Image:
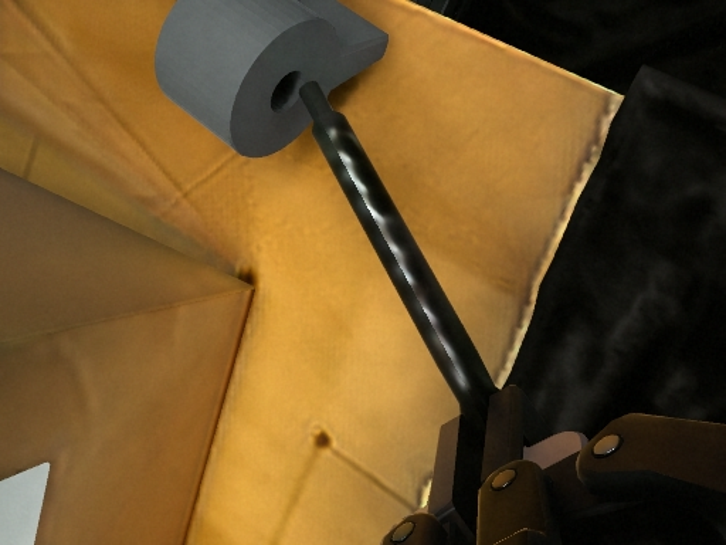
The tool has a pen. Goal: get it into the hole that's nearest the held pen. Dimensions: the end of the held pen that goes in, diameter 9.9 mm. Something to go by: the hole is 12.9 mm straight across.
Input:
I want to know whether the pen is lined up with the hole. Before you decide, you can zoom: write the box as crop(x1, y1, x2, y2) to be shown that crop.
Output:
crop(220, 10, 430, 220)
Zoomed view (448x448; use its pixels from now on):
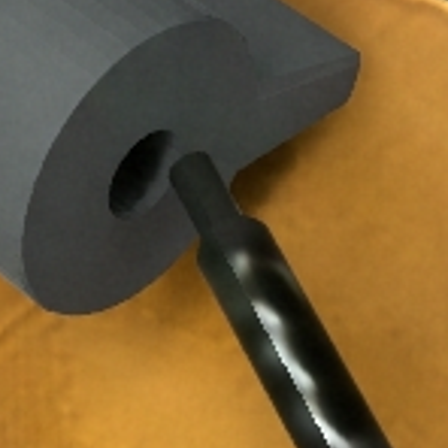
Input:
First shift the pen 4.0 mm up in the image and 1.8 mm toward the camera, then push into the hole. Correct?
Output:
No. That move goes the wrong way. Tilt the pen's rear end 22 degrees up in the image and 7 degrees away from the camera, pivoting on its leading end. Shift the pen 4.0 mm down in the image and 1.8 mm toward the camera. Then guide it straight in.
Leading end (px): x=189, y=168
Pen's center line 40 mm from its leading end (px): x=328, y=421
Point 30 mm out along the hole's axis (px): x=321, y=303
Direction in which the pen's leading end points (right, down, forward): [-0.44, -0.83, 0.34]
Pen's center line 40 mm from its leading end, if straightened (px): x=431, y=341
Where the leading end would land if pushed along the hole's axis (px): x=168, y=153
